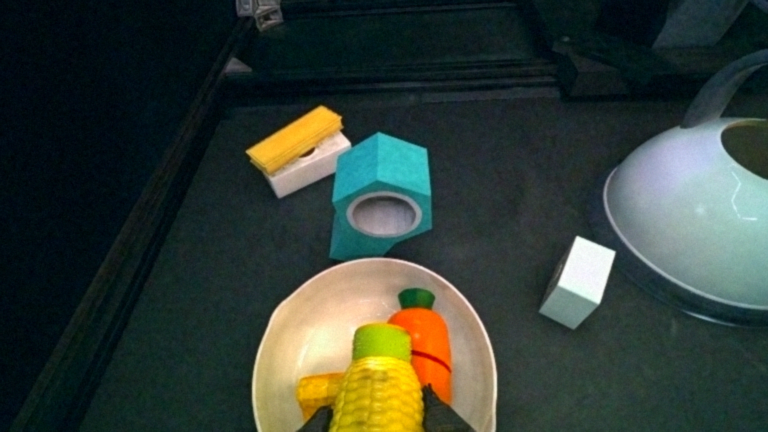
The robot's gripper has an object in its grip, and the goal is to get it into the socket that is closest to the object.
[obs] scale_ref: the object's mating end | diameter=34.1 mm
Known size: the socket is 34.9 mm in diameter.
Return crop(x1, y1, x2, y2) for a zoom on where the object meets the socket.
crop(170, 62, 540, 432)
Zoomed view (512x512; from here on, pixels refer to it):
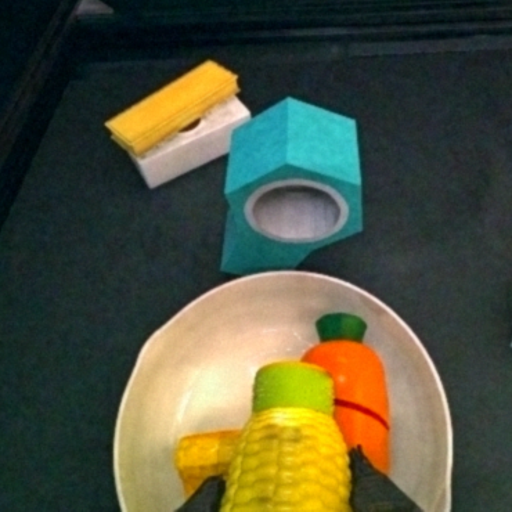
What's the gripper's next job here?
Shift the object 2.5 mm toward the viewer. Then slide it straight in.
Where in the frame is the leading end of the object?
(293,376)
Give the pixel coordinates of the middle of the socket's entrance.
(296,213)
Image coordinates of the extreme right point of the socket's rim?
(340,214)
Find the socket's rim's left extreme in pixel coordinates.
(252,213)
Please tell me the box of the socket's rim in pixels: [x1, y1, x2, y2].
[252, 185, 340, 238]
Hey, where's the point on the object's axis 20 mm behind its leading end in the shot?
(291,442)
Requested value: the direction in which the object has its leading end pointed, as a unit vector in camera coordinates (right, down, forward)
[0.03, -0.78, 0.63]
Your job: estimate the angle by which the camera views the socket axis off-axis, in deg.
53
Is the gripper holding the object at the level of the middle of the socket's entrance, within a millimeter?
No
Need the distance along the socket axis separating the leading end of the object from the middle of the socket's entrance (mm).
63.8
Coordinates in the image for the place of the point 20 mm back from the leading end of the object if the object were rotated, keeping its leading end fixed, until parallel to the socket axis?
(293,443)
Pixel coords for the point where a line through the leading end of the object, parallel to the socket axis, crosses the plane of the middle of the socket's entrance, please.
(295,217)
